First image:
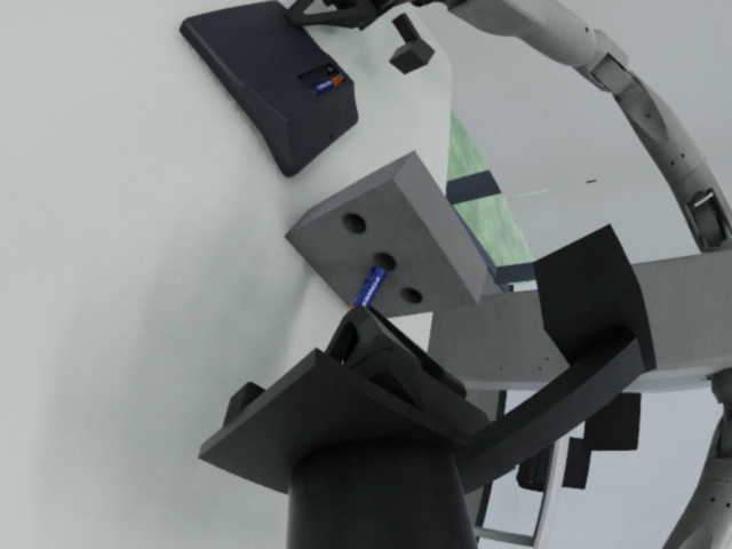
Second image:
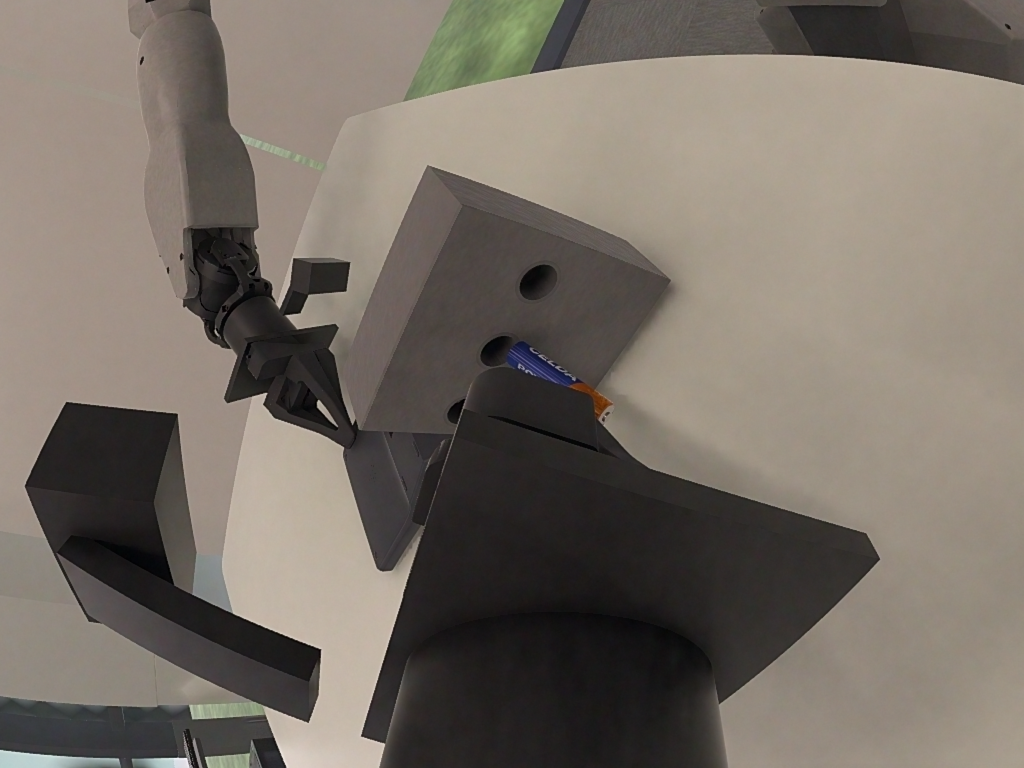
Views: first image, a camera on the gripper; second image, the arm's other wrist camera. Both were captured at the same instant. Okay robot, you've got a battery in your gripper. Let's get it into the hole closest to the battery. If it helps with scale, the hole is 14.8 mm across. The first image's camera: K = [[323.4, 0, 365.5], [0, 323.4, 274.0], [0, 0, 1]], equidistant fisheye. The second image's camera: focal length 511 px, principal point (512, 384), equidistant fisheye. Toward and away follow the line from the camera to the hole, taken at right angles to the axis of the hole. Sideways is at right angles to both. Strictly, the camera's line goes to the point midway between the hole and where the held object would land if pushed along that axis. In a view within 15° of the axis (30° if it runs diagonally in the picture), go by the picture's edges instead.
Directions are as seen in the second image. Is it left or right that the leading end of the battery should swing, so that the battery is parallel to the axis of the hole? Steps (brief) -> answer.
Leading end at (515, 352)
30 mm back along its center line: (575, 394)
If it were straight, that would be at (552, 408)
The difference has a component of 27.2 px right
At about 2.93 px/mm, that's 27.2 / 2.93 = 9.3 mm
Its rear end leans asin(9.3 / 30) = 18° that way, so its leading end points left
Answer: right
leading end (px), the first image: (380, 270)
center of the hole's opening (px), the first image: (384, 261)
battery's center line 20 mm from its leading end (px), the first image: (365, 297)
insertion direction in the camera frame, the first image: [0.40, -0.69, 0.60]
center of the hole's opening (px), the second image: (498, 351)
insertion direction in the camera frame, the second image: [-0.41, -0.67, 0.62]
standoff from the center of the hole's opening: 3.1 mm
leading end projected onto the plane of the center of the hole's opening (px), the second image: (512, 347)
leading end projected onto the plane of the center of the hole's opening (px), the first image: (381, 266)
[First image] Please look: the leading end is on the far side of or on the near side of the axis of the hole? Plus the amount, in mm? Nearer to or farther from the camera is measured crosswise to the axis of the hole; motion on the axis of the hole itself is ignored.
far side, 5.5 mm
